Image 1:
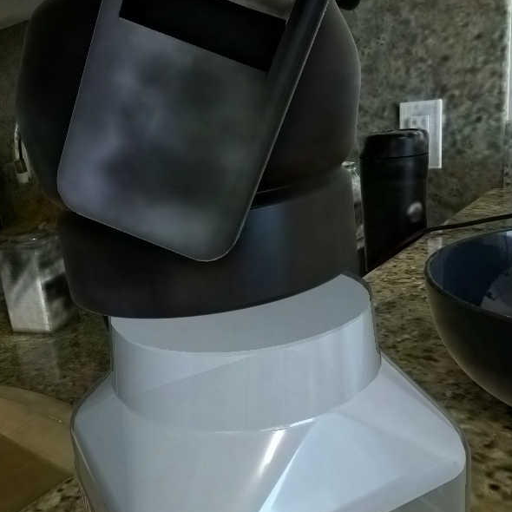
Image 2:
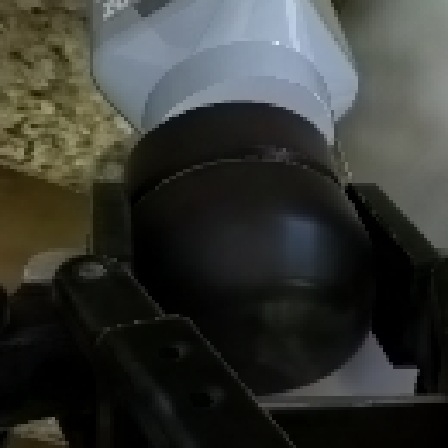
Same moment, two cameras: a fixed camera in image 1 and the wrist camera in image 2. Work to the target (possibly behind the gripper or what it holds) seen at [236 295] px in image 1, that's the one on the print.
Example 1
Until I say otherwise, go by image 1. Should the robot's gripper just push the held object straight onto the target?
No. Swing the held object's tail end 3° to the right, pivoting on its leading end. Move the held object 3.6 mm to the right and 4.4 mm toward the viewer. Then push it straight on.
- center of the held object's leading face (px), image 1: (212,268)
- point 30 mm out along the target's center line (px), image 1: (218,105)
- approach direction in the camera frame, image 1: [0.11, 0.96, 0.26]
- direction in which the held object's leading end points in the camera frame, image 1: [0.15, 0.96, 0.23]
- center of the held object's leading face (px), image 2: (226,175)
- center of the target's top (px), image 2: (243,150)
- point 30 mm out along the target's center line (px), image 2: (267,258)
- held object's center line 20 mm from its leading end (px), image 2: (238,249)
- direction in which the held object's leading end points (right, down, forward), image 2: [-0.06, -0.73, 0.68]
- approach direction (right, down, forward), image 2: [-0.08, -0.70, 0.71]
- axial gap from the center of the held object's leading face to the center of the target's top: 3.6 mm
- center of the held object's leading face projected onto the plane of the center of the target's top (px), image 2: (224,163)
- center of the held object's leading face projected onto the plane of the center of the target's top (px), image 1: (214,288)
